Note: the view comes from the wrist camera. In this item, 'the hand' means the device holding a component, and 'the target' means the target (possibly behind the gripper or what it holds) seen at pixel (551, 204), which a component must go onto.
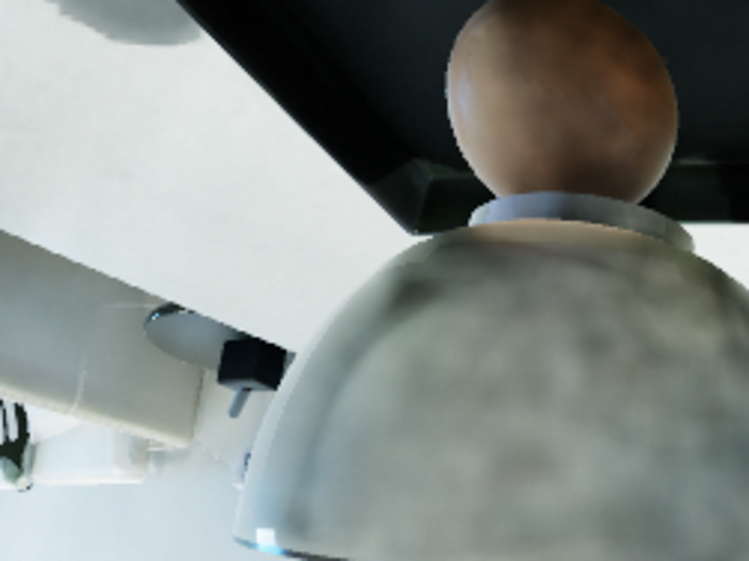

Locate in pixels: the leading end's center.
(581, 237)

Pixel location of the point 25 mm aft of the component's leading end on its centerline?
(565, 360)

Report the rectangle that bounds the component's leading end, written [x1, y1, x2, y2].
[469, 192, 695, 273]

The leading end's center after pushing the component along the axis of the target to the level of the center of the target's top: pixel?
(583, 224)

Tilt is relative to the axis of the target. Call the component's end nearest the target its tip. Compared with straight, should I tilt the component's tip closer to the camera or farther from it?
Farther from the camera.

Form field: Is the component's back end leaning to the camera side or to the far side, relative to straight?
The back end leans 6° to the far side.

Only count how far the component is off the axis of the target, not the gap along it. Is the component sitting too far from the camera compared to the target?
Yes
